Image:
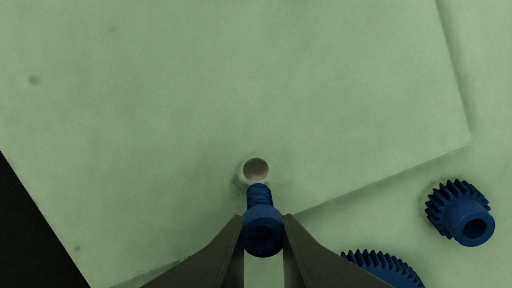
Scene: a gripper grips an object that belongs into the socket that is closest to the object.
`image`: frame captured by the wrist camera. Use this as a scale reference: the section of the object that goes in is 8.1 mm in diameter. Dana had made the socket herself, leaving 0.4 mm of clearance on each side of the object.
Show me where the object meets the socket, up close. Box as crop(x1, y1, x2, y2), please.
crop(180, 120, 320, 260)
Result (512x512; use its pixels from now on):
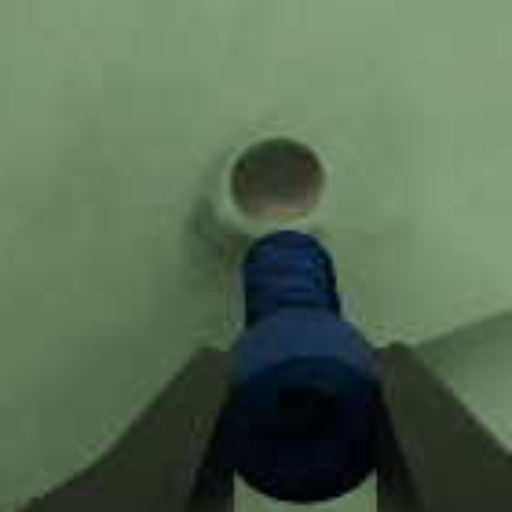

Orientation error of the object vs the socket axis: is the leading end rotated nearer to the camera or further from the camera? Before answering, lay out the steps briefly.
Leading end at x=288, y=272
20 mm back along its center line: x=300, y=379
If it were straight, that would be at x=306, y=386
The difference has a component of 7.7 px nearer to the camera
At about 11.23 px/mm, that's 7.7 / 11.23 = 0.7 mm
Its tail end leans asin(0.7 / 20) = 2° that way, so its leading end points further from the camera
Answer: Further

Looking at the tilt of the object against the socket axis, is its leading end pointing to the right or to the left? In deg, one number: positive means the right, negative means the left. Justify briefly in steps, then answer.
Leading end at x=288, y=272
20 mm back along its center line: x=300, y=379
If it were straight, that would be at x=306, y=386
The difference has a component of 4.7 px to the left
At about 12.84 px/mm, that's 4.7 / 12.84 = 0.4 mm
Its tail end leans asin(0.4 / 20) = 1° that way, so its leading end points to the right
Answer: 1

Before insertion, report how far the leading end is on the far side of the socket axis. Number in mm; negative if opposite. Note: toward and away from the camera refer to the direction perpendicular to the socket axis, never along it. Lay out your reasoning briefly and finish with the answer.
Leading end at x=288, y=272, socket at x=277, y=183
Gap along the axis ≈ 15.8 mm
Pushed straight in, it lands at x=276, y=198
Its miss has a component of 15.0 px further from the camera
Scale that way ≈ 9.5 px/mm
Offset = 15.0 / 9.5 = 1.6 mm
Answer: 1.6
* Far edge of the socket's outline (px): x=284, y=224
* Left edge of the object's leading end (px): x=242, y=278
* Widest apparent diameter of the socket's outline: 93 px
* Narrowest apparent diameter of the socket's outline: 84 px
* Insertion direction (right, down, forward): [-0.06, -0.35, 0.93]
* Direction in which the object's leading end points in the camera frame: [-0.04, -0.32, 0.95]
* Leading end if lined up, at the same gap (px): x=289, y=255
